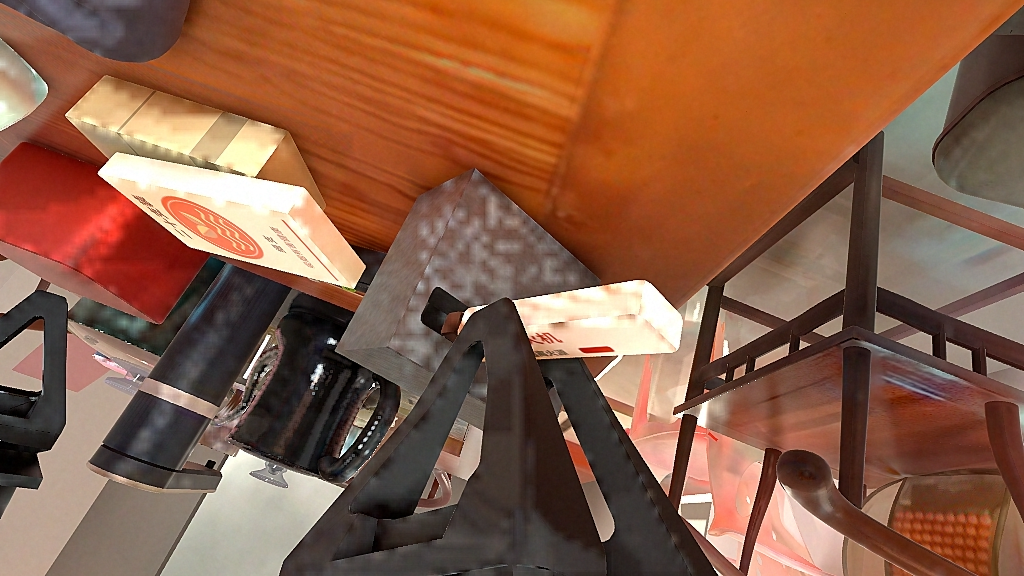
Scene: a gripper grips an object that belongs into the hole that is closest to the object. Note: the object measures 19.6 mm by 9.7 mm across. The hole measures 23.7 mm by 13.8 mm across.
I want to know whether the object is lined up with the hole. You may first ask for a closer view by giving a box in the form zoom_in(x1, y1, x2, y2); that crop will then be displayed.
zoom_in(350, 140, 700, 490)
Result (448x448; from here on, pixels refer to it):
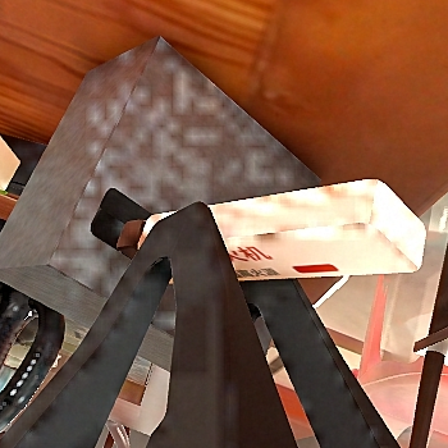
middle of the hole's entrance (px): (134,231)
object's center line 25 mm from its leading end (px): (213,245)
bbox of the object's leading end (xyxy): [113, 225, 172, 282]
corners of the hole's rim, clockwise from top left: (109,184), (176,230), (157,276), (87,231)
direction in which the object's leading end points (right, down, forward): [-0.70, 0.13, 0.70]
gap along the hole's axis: 3 mm
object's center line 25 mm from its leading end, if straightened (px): (206,246)
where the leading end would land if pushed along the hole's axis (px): (136,253)
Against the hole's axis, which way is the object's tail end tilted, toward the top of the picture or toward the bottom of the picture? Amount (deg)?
0°
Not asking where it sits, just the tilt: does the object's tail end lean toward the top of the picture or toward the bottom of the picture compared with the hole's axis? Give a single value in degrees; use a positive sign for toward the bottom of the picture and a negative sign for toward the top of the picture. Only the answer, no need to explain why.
0
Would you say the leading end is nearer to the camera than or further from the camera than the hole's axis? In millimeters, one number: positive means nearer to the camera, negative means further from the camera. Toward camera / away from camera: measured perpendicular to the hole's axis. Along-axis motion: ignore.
0
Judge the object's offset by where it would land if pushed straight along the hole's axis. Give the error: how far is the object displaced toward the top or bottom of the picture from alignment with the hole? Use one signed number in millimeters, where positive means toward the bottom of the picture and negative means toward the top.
+6 mm
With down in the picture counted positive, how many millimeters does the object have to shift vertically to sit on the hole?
-6 mm
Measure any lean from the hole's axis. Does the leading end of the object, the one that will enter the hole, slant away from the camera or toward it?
toward
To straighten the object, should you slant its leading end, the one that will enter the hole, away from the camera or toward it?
away
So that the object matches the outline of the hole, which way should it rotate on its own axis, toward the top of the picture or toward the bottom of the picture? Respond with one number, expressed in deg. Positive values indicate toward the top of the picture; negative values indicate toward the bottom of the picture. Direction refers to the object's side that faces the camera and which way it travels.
1
